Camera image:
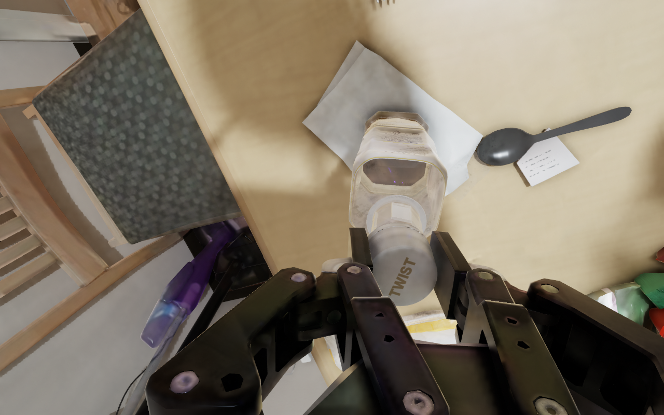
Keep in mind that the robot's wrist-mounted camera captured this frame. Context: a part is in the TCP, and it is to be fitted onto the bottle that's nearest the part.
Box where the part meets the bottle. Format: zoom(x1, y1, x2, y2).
zoom(340, 190, 450, 300)
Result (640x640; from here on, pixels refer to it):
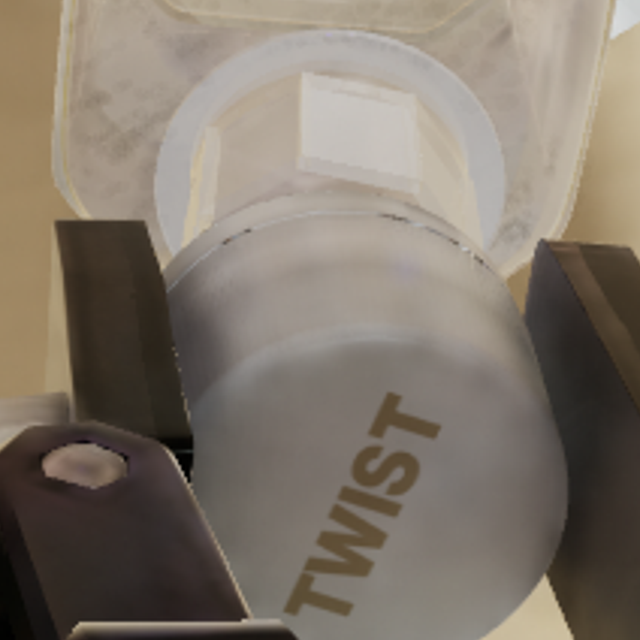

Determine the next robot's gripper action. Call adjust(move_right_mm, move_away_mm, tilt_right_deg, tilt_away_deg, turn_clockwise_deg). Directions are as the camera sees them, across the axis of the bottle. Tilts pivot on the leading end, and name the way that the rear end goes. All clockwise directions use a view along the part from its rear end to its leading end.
adjust(0.3, -0.2, -8, 2, 0)
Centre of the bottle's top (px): x=326, y=295
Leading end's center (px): x=323, y=370
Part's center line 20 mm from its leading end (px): x=362, y=503
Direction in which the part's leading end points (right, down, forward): [0.02, -0.36, 0.93]
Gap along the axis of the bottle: 12.2 mm
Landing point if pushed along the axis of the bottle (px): x=323, y=297
